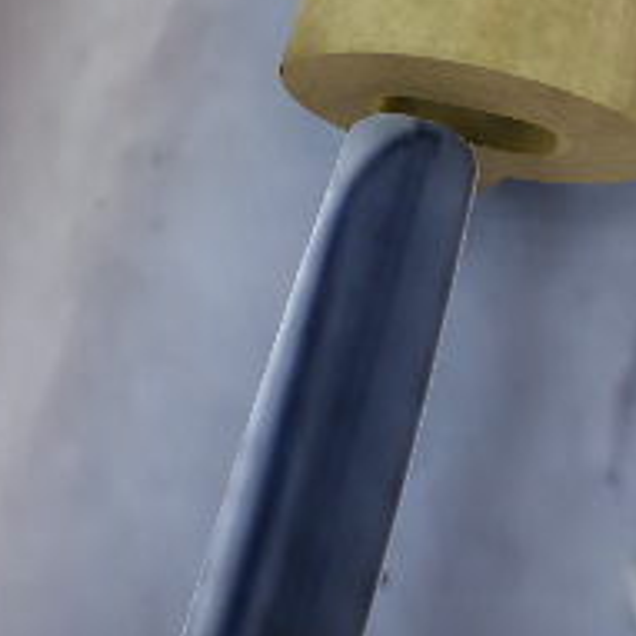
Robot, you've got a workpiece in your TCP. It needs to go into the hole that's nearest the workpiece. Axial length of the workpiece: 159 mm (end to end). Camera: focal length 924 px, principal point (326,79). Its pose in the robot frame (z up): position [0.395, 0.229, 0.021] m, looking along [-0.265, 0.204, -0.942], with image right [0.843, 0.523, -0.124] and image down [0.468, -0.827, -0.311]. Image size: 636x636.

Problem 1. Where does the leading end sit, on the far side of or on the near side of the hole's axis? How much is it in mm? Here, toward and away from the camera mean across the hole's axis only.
near side, 3.6 mm

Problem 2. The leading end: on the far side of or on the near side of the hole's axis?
near side

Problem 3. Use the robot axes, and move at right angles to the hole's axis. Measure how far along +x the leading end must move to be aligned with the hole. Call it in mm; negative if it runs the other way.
3.6

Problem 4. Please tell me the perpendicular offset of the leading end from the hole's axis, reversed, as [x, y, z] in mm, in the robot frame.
[3.6, 1.1, -3.8]

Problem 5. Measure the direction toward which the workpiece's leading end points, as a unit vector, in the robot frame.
[-0.24, 0.97, 0.04]

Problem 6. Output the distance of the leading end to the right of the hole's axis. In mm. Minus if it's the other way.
-4.0

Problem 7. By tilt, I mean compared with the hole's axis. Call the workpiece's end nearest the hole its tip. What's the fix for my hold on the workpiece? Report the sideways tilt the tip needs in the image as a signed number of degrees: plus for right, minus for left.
-3°

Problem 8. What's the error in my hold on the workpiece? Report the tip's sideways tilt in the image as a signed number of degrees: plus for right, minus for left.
3°

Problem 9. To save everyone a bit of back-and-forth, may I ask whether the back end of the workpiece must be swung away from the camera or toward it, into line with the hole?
Toward

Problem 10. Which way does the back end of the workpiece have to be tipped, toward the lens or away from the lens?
Toward the lens

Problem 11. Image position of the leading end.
(422,121)

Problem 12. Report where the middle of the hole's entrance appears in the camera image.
(465,126)

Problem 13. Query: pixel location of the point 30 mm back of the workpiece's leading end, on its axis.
(326,453)

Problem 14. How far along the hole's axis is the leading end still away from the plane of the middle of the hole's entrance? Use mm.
1.5 mm

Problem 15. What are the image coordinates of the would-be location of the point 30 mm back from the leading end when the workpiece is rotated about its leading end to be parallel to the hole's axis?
(342,460)

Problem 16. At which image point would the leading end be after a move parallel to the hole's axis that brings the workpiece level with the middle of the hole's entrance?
(425,106)

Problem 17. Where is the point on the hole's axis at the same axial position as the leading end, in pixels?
(462,140)

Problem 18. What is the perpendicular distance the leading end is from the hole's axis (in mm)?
5.4 mm
